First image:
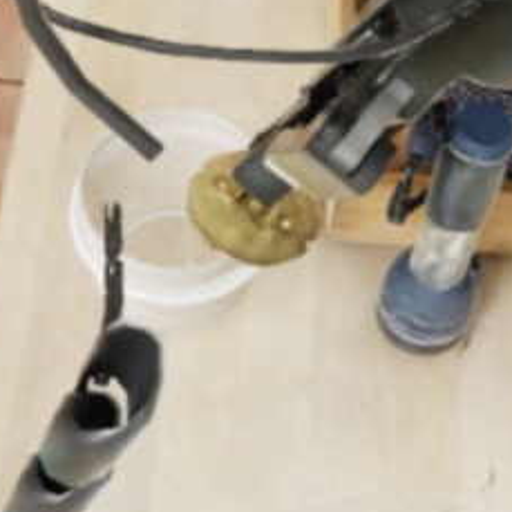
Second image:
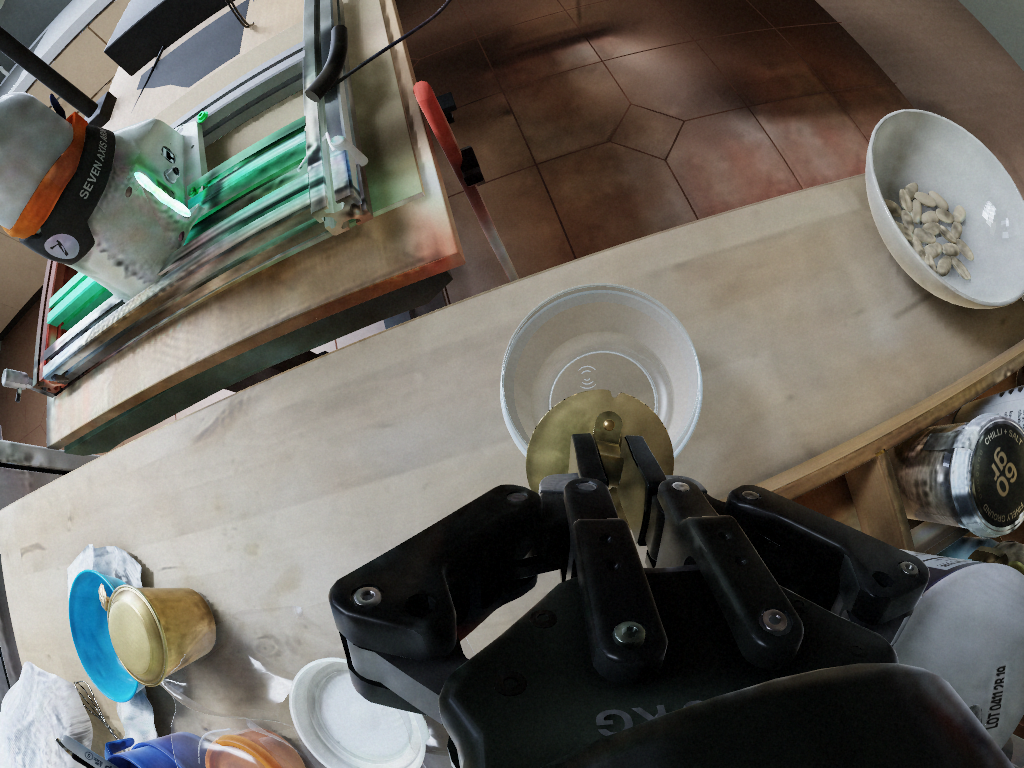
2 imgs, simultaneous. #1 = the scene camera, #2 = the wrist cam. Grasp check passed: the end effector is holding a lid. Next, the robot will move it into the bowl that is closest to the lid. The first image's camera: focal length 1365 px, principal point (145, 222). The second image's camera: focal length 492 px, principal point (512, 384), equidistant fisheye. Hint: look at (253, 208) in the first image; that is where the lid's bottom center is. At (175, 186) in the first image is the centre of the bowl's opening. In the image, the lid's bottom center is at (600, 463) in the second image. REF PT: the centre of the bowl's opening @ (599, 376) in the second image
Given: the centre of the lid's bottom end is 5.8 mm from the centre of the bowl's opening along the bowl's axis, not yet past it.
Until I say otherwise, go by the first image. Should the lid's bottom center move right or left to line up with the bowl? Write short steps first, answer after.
Bottom at (253, 208), bowl at (175, 186)
Gap along the axis ≈ 5.8 mm
Pushed straight in, it lands at (253, 215)
Its miss has a component of 79.2 px right
Scale that way ≈ 2.28 px/mm
Offset = 79.2 / 2.28 = 34.7 mm
Final answer: Left

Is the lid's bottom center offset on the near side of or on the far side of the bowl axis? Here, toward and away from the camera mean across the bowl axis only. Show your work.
The first image: bottom at (253, 208), bowl at (175, 186)
The second image: bottom at (600, 463), bowl at (599, 376)
Let g be the gap along the axis, d the offset away from the first image's camera, and s the offset to the right in the first image
s ≈ 34.7 mm
In the first image it looks -8.4 mm out along the axis: 0.57 g + 0.82 d - 0.04 s = -8.4
In the second image it looks -3.3 mm across the axis (right is positive): 0.97 d + 0.25 s = -3.3
Solving: g = 5.5 mm, d = -12.3 mm
Final answer: Near side

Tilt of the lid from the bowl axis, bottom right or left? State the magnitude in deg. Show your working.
Bottom at (253, 208)
10 mm back along its center line: (259, 195)
If it were straight, that would be at (255, 195)
The difference has a component of 3.9 px right
At about 2.35 px/mm, that's 3.9 / 2.35 = 1.7 mm
Its upper end leans asin(1.7 / 10) = 10° that way, so its bottom points left
Final answer: Left, 10°
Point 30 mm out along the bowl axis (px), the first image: (176, 146)
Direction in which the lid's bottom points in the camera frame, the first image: [-0.16, 0.55, 0.82]
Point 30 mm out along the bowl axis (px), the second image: (597, 358)
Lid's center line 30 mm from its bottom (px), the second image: (605, 472)
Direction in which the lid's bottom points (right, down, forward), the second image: [0.11, 0.06, 0.99]
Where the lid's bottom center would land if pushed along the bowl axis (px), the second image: (600, 464)

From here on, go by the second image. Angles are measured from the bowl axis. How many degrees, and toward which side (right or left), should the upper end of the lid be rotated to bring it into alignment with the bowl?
5° to the left
